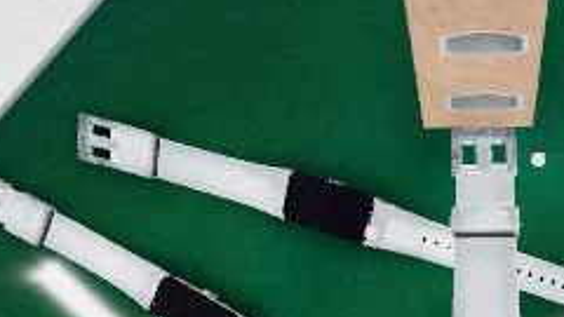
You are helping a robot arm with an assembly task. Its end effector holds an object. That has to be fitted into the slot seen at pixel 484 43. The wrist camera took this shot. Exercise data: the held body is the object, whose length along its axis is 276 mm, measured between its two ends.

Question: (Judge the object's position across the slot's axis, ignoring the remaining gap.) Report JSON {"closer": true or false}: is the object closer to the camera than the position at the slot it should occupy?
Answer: {"closer": false}
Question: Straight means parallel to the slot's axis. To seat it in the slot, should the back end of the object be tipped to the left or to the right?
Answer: right
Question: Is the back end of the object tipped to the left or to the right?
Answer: left
